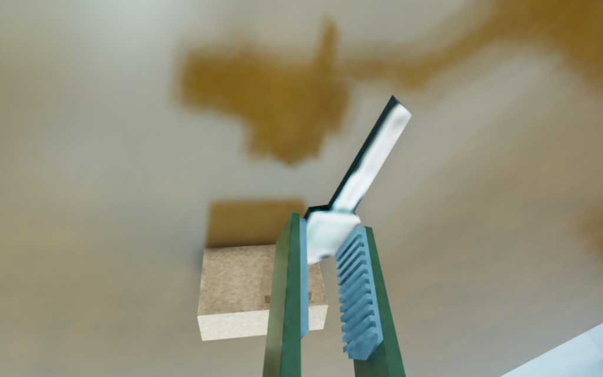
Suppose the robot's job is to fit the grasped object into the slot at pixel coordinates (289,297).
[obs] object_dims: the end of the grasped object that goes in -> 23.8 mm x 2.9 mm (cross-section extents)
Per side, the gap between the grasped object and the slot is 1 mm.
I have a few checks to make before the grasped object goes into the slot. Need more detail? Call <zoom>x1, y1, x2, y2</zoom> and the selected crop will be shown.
<zoom>170, 30, 450, 310</zoom>
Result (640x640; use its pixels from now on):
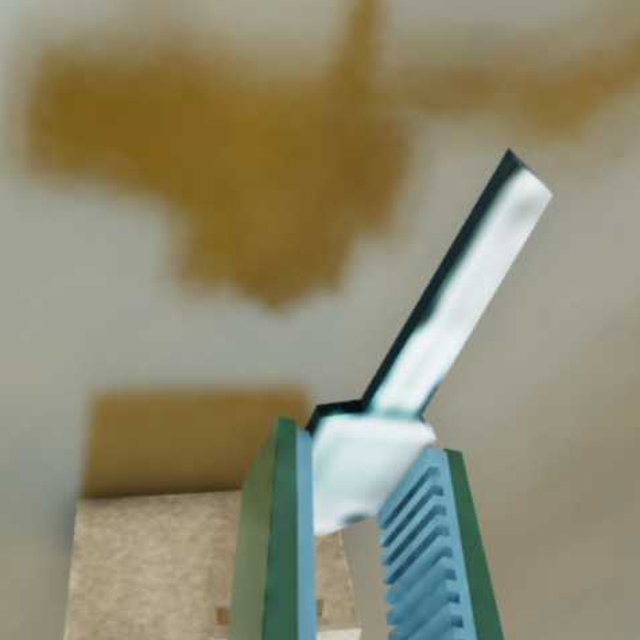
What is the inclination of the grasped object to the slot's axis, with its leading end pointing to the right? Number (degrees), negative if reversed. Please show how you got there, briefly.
Leading end at (312, 530)
50 mm back along its center line: (406, 371)
If it were straight, that would be at (336, 342)
The difference has a component of 72.2 px to the right
At about 5.88 px/mm, that's 72.2 / 5.88 = 12.3 mm
Its rear end leans asin(12.3 / 50) = 14° that way, so its leading end points to the left
Final answer: -14
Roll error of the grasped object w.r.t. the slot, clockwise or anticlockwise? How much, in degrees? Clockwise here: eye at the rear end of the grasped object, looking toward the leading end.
Anticlockwise, 3°
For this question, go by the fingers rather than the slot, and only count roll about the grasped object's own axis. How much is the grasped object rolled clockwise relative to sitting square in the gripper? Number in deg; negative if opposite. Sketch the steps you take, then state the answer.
Across its leading end, its midline runs from (297, 530) to (326, 531)
Square in the fingers, that would run from (297, 528) to (326, 533)
So it's rolled about 8° anticlockwise
Final answer: -8
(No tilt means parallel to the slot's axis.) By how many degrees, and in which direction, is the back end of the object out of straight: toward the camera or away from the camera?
4°, toward the camera
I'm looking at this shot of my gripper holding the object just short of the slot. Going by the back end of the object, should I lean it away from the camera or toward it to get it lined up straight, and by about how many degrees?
Away from the camera, 4°
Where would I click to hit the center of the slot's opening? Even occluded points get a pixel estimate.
(272, 611)
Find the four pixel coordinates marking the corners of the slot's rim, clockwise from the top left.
(216, 606), (324, 598), (327, 616), (217, 625)
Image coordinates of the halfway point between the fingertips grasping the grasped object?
(349, 473)
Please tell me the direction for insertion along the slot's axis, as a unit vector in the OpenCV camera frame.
[-0.07, 0.78, 0.62]
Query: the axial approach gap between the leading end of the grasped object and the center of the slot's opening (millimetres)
30.6 mm
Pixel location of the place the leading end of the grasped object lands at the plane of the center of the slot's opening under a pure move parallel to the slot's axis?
(301, 614)
